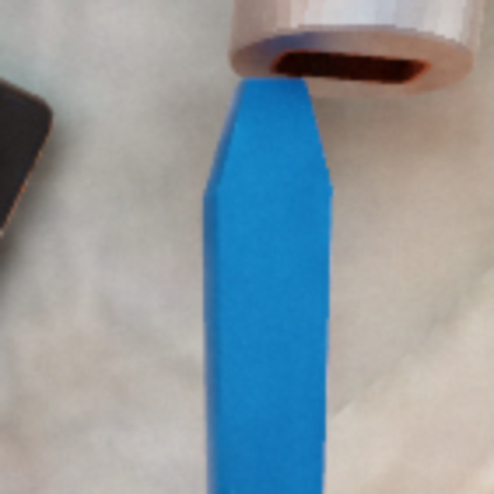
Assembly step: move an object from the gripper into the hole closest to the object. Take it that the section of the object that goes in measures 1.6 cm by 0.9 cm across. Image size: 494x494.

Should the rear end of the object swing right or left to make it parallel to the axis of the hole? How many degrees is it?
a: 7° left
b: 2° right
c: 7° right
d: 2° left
a
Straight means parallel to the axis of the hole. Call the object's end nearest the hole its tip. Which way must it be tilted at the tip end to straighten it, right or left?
right
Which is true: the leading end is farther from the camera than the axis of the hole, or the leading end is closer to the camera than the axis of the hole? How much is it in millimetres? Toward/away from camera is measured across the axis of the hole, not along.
0.6 mm farther
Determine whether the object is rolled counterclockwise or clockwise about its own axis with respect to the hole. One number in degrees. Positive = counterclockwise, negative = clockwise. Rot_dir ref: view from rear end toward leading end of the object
-5
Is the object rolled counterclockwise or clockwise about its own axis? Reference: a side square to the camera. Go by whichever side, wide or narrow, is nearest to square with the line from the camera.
clockwise
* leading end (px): [267, 85]
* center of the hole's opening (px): [348, 67]
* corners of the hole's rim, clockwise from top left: [287, 49], [432, 61], [405, 84], [270, 73]
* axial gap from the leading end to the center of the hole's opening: 2.1 mm
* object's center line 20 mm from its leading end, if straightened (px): [249, 253]
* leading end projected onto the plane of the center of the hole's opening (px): [269, 66]
